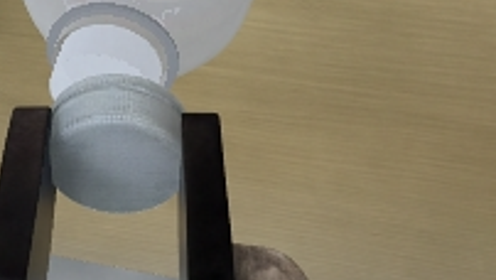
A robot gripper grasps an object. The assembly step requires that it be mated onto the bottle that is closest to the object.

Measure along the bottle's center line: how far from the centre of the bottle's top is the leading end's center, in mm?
4.8 mm
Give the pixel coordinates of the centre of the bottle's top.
(101, 94)
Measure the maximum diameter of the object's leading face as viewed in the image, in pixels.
140
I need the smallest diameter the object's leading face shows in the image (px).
98
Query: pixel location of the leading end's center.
(118, 124)
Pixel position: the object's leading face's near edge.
(131, 74)
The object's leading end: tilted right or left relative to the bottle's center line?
left
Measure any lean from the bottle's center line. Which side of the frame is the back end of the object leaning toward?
Right
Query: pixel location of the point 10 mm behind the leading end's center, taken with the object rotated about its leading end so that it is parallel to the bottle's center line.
(109, 164)
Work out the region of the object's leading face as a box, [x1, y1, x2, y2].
[48, 73, 188, 171]
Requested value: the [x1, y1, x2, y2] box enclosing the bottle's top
[49, 54, 155, 132]
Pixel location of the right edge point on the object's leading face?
(187, 136)
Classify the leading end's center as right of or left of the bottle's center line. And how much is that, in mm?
4.7 mm right
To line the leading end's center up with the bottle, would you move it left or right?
left
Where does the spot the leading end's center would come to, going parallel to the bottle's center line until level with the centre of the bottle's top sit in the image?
(122, 106)
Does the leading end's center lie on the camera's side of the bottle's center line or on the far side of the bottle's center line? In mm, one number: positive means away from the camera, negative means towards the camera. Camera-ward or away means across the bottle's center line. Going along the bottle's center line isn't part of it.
+1.9
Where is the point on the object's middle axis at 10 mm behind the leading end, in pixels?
(116, 164)
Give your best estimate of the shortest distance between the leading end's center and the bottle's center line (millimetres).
5.1
